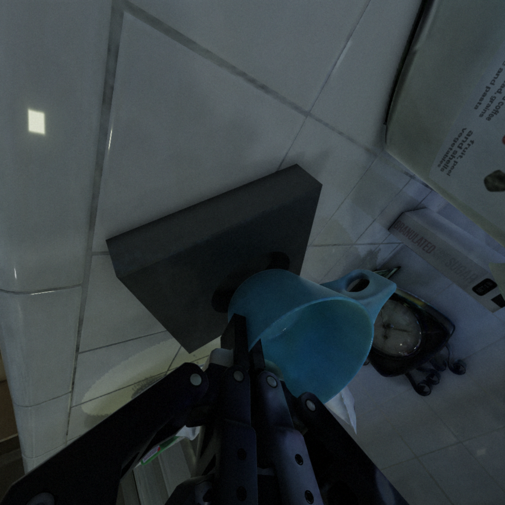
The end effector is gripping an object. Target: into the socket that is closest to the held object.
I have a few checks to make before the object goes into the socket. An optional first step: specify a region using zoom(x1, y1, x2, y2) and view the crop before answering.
zoom(170, 230, 360, 420)
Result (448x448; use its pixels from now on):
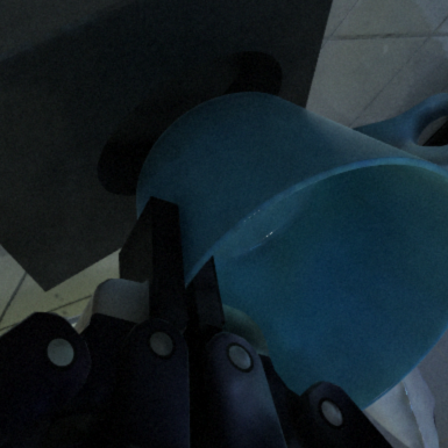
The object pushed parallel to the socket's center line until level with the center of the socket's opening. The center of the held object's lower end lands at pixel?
[198, 132]
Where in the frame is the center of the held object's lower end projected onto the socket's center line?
[224, 170]
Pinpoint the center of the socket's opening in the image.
[195, 128]
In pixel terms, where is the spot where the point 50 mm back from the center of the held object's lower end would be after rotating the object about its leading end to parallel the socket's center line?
[314, 302]
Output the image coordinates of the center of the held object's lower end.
[226, 174]
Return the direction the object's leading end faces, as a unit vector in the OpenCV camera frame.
[-0.36, -0.40, 0.84]
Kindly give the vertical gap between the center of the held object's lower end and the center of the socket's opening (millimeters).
19.5 mm
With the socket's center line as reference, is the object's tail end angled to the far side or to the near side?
Near side
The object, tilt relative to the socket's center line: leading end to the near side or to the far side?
Far side
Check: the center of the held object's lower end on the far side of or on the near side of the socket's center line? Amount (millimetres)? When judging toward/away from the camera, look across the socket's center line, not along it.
Far side, 4.2 mm
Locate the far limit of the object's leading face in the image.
[262, 226]
